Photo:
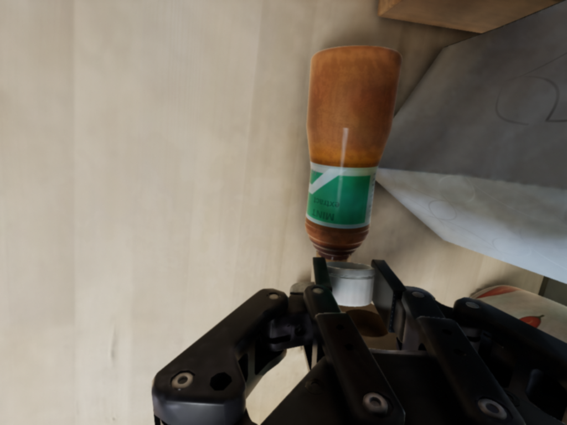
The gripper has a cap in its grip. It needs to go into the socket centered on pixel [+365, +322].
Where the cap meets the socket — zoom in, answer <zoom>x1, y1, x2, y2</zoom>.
<zoom>250, 230, 410, 390</zoom>
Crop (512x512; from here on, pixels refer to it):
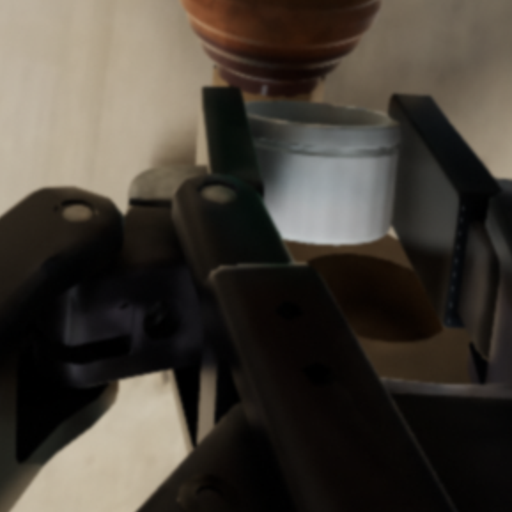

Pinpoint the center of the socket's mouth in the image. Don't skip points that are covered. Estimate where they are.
(370,294)

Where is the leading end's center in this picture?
(308,224)

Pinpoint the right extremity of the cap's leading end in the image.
(391,234)

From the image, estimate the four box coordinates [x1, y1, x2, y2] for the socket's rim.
[293, 253, 450, 342]

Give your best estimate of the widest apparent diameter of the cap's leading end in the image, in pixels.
162 px

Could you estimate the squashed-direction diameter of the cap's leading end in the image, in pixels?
41 px

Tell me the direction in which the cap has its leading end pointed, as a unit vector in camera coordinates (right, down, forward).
[-0.05, 1.00, -0.03]

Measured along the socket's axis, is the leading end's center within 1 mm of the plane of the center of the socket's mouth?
no

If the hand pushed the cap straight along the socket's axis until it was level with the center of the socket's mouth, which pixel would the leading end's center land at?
(296,338)

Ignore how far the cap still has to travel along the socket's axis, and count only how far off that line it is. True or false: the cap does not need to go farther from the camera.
False

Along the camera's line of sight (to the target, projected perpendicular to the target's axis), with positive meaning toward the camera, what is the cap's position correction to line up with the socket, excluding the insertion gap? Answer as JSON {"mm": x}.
{"mm": -19.9}

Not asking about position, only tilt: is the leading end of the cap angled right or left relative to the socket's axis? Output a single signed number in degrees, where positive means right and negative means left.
3.9

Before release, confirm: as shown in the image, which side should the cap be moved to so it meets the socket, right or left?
Right

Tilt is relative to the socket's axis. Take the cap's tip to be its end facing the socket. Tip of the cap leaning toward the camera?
Yes

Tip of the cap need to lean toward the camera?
No
